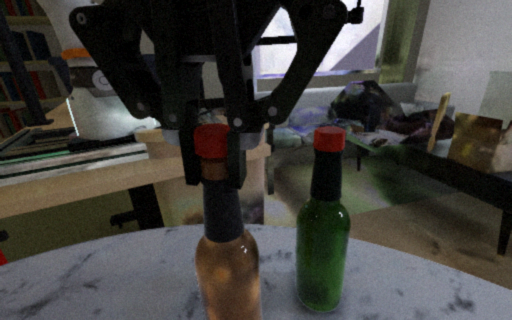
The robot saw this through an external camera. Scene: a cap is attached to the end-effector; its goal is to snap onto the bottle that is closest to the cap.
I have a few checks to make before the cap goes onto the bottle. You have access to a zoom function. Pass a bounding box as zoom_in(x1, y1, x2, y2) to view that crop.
zoom_in(180, 110, 280, 210)
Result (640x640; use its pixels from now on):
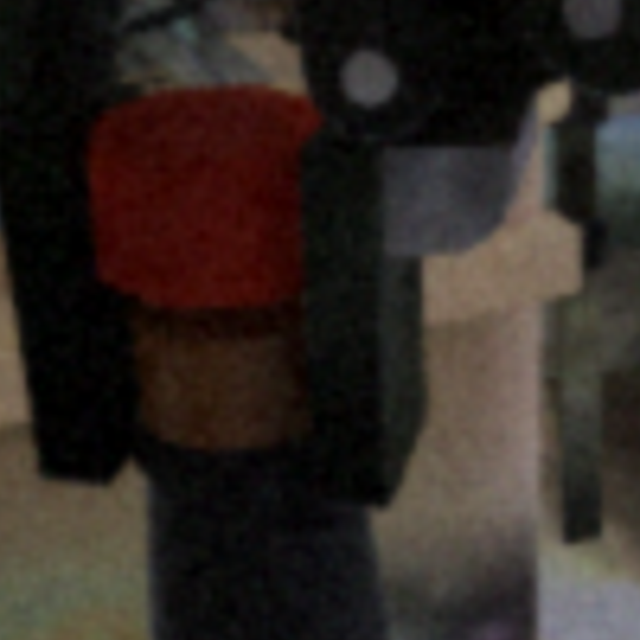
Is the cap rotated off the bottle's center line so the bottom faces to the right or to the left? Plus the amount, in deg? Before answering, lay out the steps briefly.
Bottom at (223, 254)
10 mm back along its center line: (214, 160)
If it were straight, that would be at (212, 157)
The difference has a component of 2.3 px to the right
At about 10.6 px/mm, that's 2.3 / 10.6 = 0.2 mm
Its top leans asin(0.2 / 10) = 1° that way, so its bottom points to the left
So: 1° left
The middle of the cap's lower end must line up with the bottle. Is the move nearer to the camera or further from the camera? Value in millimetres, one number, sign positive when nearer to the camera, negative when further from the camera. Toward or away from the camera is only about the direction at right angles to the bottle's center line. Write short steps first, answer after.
Bottom at (223, 254), bottle at (234, 302)
Gap along the axis ≈ 4.4 mm
Pushed straight on, it lands at (228, 296)
Its miss has a component of 6.1 px further from the camera
Scale that way ≈ 3.56 px/mm
Offset = 6.1 / 3.56 = 1.7 mm
So: 1.7
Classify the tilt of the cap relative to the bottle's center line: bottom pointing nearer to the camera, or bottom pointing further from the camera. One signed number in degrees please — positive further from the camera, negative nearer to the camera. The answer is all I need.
6
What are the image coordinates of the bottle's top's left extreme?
(129, 314)
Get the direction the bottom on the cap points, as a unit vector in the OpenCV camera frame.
[0.00, 0.88, 0.47]
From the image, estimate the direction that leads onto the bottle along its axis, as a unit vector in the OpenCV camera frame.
[0.04, 0.92, 0.38]
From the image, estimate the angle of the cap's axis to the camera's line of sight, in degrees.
65
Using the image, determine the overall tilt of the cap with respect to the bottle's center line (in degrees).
6
